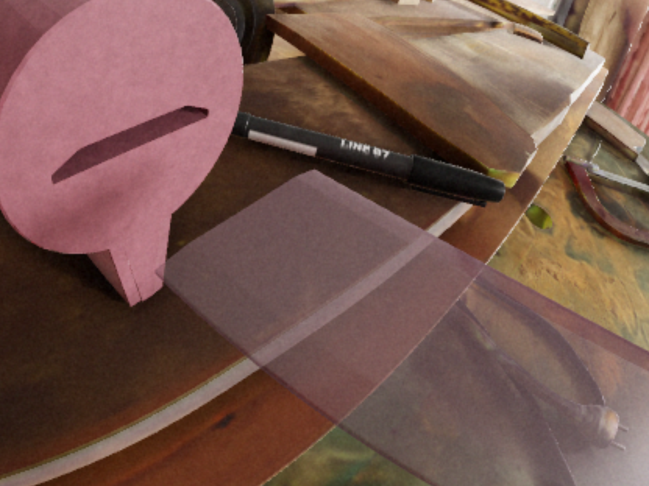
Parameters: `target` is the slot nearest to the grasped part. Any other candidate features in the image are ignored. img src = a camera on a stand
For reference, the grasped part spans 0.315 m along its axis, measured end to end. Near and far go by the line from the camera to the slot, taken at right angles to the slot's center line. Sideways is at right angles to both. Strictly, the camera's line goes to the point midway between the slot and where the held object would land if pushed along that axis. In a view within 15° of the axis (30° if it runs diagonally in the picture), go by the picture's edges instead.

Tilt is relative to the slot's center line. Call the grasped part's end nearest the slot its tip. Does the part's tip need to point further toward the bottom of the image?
No

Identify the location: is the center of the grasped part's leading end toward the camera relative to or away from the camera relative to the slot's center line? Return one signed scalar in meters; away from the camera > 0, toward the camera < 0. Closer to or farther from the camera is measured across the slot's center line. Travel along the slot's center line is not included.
-0.003

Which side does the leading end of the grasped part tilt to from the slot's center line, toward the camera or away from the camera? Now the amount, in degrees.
Away, 5°

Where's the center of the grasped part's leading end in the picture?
[246, 211]

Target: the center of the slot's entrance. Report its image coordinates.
[137, 136]

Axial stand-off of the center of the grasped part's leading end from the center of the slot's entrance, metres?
0.030 m

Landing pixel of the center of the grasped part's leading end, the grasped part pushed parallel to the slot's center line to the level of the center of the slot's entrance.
[136, 121]

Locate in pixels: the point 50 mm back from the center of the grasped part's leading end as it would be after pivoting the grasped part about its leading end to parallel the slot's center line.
[525, 404]
